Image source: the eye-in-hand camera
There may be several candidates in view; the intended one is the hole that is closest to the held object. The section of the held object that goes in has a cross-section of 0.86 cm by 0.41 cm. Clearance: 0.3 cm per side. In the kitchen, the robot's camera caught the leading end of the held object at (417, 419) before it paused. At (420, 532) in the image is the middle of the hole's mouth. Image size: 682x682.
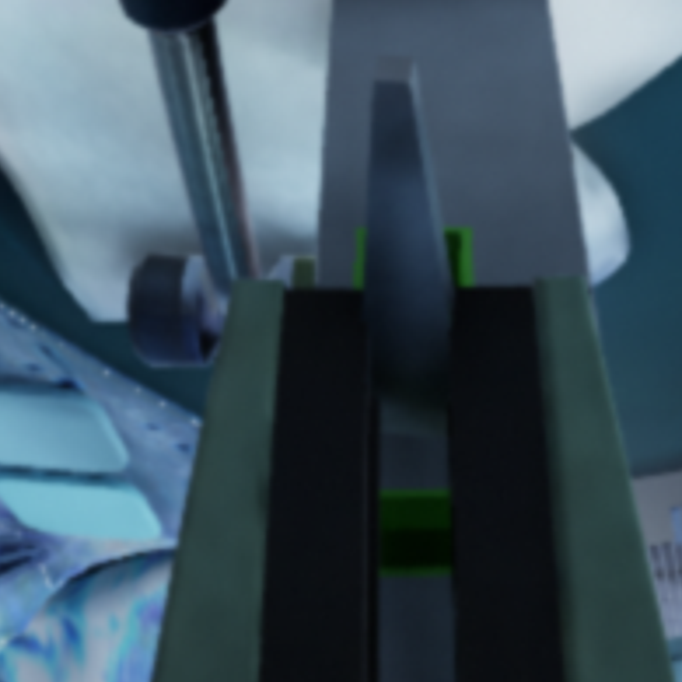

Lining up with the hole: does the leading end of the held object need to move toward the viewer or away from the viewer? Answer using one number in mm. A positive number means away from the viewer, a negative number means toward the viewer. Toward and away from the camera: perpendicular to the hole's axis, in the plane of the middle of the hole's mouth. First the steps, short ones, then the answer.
Leading end at (417, 419), hole at (420, 532)
Gap along the axis ≈ 24.5 mm
Pushed straight in, it lands at (418, 498)
Its miss has a component of 34.0 px away from the viewer
Scale that way ≈ 7.02 px/mm
Offset = 34.0 / 7.02 = 4.8 mm
=> -4.8
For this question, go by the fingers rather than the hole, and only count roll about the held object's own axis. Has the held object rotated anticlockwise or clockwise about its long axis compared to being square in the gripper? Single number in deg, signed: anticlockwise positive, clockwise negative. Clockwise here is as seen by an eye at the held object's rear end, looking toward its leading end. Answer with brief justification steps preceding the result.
Across its leading end, its midline runs from (380, 416) to (453, 422)
Square in the fingers, that would run from (380, 420) to (453, 419)
So it's rolled about 6° clockwise
=> -6
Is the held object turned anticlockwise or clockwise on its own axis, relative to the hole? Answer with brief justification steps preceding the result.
Across its leading end, its midline runs from (380, 416) to (453, 422)
Matched to the hole, that would run from (380, 420) to (453, 418)
So it's rolled about 7° clockwise
=> Clockwise
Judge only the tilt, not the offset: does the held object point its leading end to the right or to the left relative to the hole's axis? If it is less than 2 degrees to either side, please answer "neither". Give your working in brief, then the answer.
Leading end at (417, 419)
50 mm back along its center line: (400, 174)
If it were straight, that would be at (412, 120)
The difference has a component of 13.0 px to the left
At about 14.04 px/mm, that's 13.0 / 14.04 = 0.9 mm
Its rear end leans asin(0.9 / 50) = 1° that way, so its leading end points to the right
=> neither
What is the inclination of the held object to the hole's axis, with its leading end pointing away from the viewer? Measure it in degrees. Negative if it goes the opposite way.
+6
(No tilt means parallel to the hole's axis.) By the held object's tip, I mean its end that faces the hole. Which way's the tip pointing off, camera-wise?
Away from the camera.
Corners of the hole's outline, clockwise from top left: (363, 497), (475, 495), (480, 566), (364, 568)
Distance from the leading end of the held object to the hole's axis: 4.8 mm
